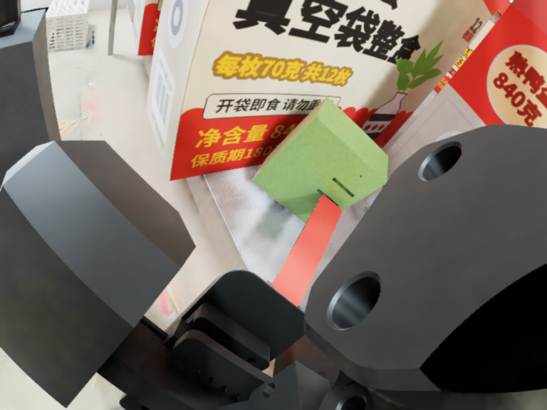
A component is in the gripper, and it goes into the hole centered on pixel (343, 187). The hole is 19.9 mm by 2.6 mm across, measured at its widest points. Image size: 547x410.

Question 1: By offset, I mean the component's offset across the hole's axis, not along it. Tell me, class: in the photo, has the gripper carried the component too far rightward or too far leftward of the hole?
It has carried it too far leftward.
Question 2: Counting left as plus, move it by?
-4.7 mm
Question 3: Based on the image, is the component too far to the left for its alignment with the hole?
Yes
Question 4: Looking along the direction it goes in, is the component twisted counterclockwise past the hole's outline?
Yes.
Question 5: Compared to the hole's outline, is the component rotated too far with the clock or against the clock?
against
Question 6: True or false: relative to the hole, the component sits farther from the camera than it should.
True
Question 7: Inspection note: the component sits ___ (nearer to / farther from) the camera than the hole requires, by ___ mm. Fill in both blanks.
Farther from, 12.8 mm
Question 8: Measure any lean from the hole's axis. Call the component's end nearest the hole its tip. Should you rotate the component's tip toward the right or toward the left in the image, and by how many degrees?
Toward the left, 6°
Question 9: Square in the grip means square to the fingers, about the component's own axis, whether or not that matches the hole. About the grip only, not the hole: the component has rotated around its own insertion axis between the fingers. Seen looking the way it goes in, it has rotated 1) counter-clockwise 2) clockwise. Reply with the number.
1
